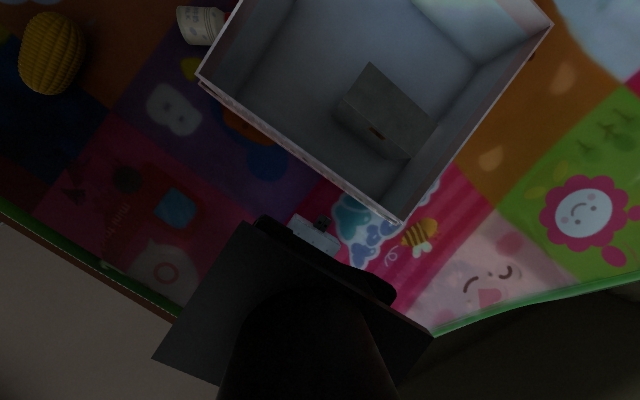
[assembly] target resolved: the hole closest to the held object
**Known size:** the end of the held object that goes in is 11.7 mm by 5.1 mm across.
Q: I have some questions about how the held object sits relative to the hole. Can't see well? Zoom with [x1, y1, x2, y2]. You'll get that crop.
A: [280, 90, 470, 280]
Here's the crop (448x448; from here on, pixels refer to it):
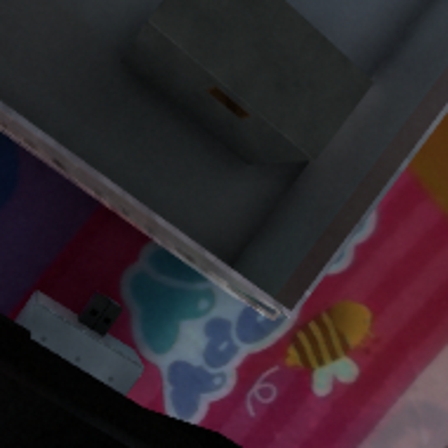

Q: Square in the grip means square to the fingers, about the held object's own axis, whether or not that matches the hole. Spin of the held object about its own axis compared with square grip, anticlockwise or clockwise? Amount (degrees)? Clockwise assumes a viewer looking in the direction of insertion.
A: Unclear from this view: somewhere between 13 degrees clockwise and 22 degrees anticlockwise. A closer look or another angle would help.

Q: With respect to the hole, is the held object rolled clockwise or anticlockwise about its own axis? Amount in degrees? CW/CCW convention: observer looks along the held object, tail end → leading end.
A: Can't tell exactly from this view: probably between 20 degrees clockwise and 15 degrees anticlockwise. A closer look or another angle would help.

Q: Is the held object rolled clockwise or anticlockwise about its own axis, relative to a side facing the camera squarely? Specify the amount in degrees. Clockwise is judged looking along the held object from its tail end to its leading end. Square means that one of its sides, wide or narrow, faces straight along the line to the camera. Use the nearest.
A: Unclear from this view: probably between 38 degrees clockwise and 3 degrees clockwise. I'd look again from closer, or from another side.

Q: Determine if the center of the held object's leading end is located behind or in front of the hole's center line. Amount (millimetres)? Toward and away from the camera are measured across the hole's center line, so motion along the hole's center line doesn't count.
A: Hard to tell from this view: somewhere between 9.0 mm in front and 1.0 mm behind. A closer look or another angle would help.
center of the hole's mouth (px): (228, 103)
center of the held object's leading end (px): (109, 299)
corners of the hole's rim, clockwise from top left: (208, 91), (216, 87), (248, 114), (239, 117)
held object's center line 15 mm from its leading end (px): (87, 332)
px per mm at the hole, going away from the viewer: 1.0
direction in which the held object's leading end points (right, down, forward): [0.56, -0.82, -0.08]
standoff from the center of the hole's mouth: 82.8 mm
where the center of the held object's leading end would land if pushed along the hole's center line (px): (245, 114)
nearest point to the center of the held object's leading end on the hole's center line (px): (93, 287)
